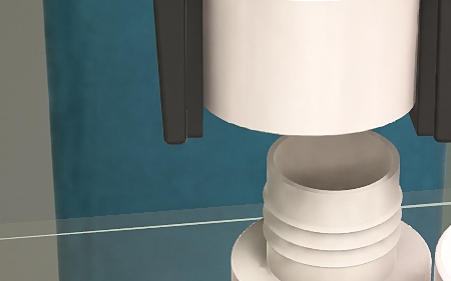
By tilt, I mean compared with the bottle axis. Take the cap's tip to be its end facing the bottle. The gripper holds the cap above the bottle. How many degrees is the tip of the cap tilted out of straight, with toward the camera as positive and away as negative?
+9°

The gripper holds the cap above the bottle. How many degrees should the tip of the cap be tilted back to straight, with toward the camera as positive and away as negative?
-9°

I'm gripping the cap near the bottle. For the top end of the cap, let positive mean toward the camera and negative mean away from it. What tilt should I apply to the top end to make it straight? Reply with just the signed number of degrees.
9

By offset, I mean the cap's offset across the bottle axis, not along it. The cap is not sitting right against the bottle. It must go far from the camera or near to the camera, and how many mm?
Far from the camera, by 11.4 mm.

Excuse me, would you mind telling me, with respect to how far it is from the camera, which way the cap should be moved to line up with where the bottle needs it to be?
Farther from the camera

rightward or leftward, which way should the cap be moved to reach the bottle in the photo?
rightward
